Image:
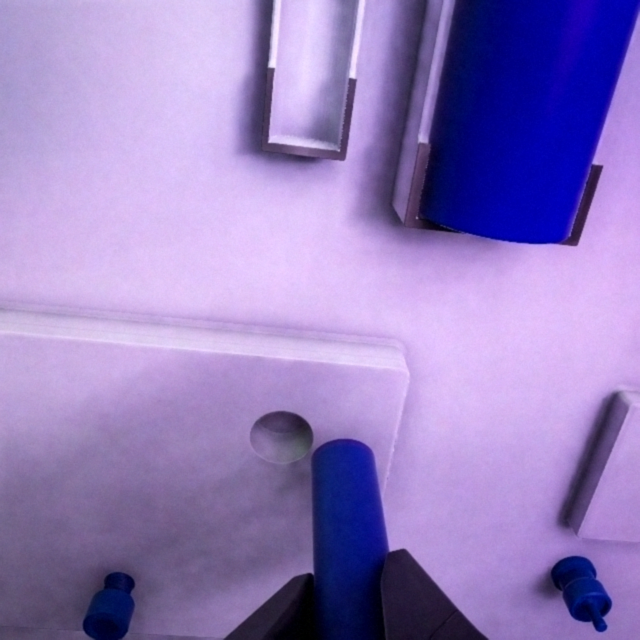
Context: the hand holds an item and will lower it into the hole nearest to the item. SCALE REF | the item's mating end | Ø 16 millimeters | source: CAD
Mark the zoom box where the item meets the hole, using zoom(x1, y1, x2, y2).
zoom(200, 310, 530, 640)
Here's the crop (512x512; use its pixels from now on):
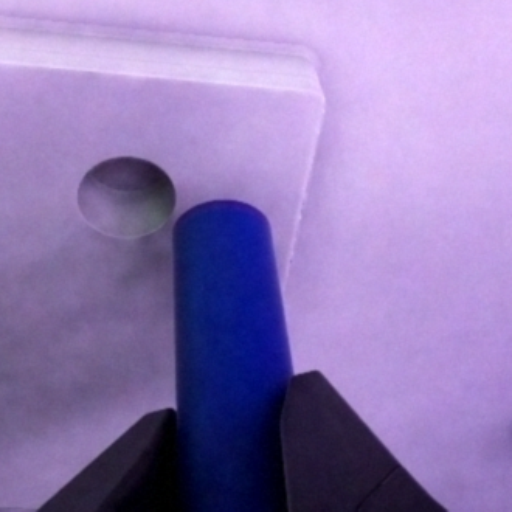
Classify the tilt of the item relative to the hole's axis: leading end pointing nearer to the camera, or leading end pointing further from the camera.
nearer
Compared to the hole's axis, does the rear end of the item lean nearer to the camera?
no
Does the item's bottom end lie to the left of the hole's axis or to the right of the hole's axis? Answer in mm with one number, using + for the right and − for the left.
15.6
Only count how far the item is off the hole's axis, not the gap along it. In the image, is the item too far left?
No
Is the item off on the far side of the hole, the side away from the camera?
No
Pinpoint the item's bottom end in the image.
[221, 233]
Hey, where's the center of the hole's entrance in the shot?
[126, 198]
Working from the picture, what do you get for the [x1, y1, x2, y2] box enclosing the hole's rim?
[78, 158, 175, 237]
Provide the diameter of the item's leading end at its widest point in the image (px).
101 px
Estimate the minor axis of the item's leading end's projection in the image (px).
71 px
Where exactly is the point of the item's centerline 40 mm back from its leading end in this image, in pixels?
[243, 480]
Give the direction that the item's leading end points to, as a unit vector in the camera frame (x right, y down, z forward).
[-0.03, -0.54, 0.84]
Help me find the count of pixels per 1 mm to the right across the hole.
5.8
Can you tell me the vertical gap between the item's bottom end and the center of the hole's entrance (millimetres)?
12.6 mm
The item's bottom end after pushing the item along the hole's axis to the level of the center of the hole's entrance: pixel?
[216, 186]
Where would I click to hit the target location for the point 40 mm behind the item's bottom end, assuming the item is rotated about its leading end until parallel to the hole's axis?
[243, 451]
